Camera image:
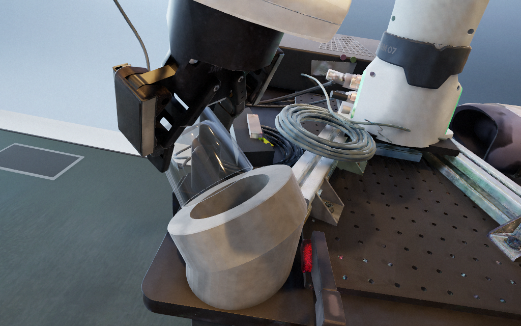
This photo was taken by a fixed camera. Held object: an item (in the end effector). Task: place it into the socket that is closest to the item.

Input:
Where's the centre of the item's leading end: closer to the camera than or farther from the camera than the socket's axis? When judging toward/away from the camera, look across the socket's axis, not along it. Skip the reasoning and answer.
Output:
Farther
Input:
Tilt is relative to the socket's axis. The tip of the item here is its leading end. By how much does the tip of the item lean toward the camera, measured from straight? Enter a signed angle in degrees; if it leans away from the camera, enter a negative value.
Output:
5.9°
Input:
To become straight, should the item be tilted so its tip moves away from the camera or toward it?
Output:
It should be tilted so its tip moves away from the camera.
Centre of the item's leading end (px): (217, 186)
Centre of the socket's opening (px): (229, 194)
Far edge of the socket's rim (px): (224, 185)
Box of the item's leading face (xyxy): [181, 166, 253, 208]
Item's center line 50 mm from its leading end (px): (191, 140)
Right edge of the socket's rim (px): (268, 175)
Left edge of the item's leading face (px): (181, 207)
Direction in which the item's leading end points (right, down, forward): [0.48, 0.87, 0.12]
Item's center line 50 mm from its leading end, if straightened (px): (194, 138)
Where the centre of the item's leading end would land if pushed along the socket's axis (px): (222, 195)
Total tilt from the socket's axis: 6.8°
